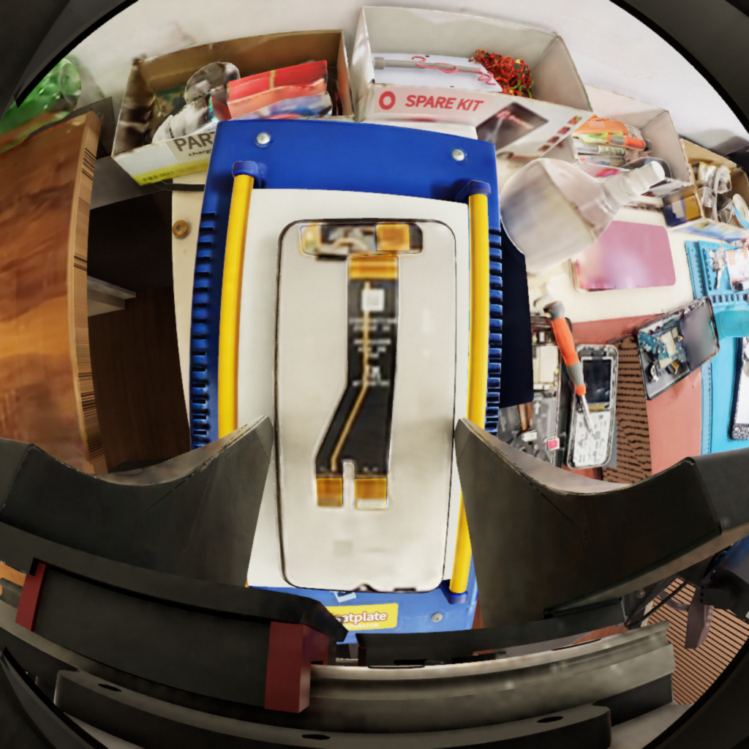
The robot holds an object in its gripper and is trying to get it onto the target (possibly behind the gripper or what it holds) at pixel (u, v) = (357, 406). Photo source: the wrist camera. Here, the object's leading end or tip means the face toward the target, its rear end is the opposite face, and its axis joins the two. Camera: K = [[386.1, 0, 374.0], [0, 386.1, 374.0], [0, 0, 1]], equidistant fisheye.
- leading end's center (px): [362, 415]
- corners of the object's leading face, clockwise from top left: [280, 219], [454, 221], [441, 590], [280, 586]
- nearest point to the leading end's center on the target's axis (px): [364, 414]

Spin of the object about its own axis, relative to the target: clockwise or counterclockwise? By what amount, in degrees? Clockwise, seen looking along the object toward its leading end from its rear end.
1° counterclockwise

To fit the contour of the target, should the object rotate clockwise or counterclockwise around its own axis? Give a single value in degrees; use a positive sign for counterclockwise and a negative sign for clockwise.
-1

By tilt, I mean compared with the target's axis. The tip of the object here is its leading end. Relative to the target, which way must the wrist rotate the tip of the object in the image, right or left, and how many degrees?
Left, 9 degrees

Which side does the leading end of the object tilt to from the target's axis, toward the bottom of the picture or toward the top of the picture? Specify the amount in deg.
1° down
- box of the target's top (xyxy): [245, 181, 475, 597]
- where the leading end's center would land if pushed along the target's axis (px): [355, 407]
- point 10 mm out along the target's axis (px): [359, 409]

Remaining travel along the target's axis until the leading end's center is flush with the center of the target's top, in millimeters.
Can't tell exactly from nearly end-on: about 18 to 37 mm. A look from the side would help.
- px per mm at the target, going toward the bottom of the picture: 2.1
